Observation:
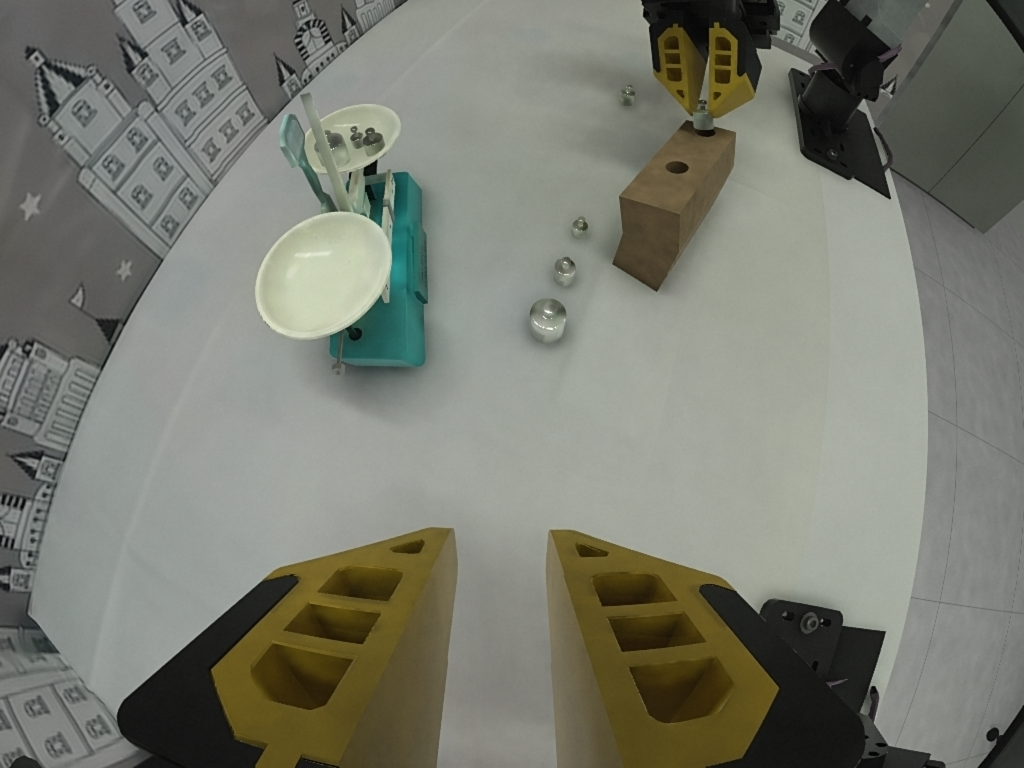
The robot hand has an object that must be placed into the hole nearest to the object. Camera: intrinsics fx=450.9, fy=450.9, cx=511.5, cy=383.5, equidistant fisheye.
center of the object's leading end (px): (703, 127)
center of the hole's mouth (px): (705, 131)
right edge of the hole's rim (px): (715, 132)
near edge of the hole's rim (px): (705, 136)
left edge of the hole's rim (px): (694, 131)
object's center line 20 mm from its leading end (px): (702, 101)
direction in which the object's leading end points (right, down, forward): [0.21, 0.69, 0.69]
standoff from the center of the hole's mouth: 6 mm
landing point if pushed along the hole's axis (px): (703, 134)
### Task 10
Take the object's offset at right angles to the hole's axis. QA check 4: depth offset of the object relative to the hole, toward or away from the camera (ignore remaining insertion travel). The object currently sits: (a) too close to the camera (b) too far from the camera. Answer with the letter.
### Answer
a
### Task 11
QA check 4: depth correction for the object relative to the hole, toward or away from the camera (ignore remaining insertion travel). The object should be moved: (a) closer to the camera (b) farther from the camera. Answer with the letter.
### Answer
b
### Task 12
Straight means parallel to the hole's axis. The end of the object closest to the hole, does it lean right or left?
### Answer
It leans right.
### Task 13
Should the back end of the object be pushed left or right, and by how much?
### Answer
Right, 3°
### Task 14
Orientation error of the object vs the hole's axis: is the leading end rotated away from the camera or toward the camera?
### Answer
toward
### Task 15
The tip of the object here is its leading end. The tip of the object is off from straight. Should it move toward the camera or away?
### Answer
away
